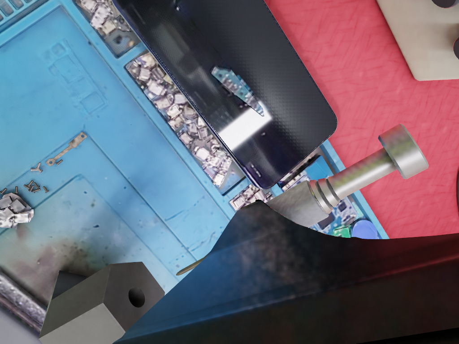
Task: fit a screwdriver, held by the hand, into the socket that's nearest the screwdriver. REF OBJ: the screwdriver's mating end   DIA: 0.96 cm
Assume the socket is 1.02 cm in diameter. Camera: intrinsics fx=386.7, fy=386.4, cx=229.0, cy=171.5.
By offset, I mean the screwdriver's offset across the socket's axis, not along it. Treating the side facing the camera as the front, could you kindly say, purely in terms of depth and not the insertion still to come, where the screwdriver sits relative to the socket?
In front of it

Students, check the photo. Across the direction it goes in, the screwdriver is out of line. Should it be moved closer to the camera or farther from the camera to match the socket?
Farther

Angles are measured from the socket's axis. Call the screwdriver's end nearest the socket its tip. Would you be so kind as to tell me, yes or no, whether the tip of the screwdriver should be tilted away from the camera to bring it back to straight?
Yes

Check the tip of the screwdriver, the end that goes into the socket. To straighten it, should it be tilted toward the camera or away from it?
Away from it
